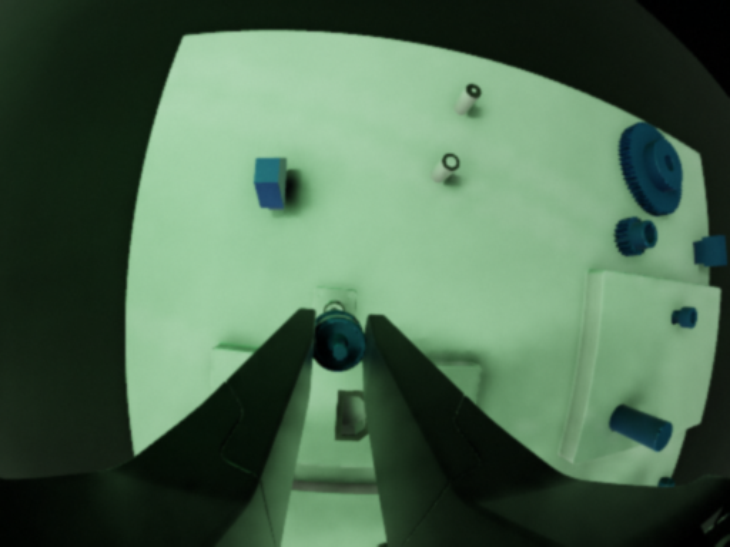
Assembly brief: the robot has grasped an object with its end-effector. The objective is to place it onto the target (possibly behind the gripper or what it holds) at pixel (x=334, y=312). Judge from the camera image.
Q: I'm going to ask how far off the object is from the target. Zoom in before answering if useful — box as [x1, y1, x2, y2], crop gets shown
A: [290, 270, 440, 420]
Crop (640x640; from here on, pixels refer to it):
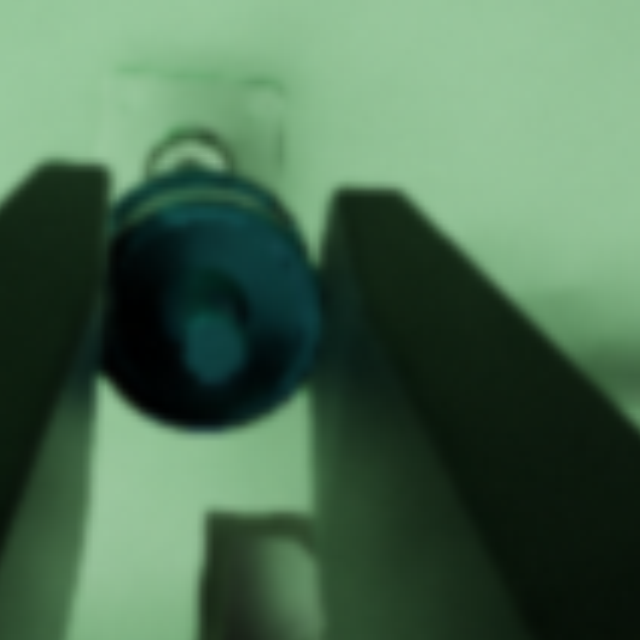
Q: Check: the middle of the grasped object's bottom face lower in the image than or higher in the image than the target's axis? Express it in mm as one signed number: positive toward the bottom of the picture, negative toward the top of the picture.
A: 3
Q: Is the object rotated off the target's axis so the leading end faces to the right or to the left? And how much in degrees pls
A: 1.4° left
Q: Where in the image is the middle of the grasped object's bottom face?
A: x=198, y=274
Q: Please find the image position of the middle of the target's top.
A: x=190, y=180
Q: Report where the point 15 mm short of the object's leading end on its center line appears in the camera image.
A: x=207, y=319
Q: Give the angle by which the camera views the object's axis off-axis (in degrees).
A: 9.8
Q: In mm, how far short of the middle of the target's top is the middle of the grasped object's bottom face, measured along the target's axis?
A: Unclear when looking along the axis: probably 29 to 43 mm. A look from the side would help.
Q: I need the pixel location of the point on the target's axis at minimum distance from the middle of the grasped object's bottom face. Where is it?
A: x=191, y=227
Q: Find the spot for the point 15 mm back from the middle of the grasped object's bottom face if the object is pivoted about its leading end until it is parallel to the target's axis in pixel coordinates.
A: x=200, y=316
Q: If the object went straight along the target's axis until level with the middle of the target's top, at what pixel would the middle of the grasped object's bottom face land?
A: x=195, y=216
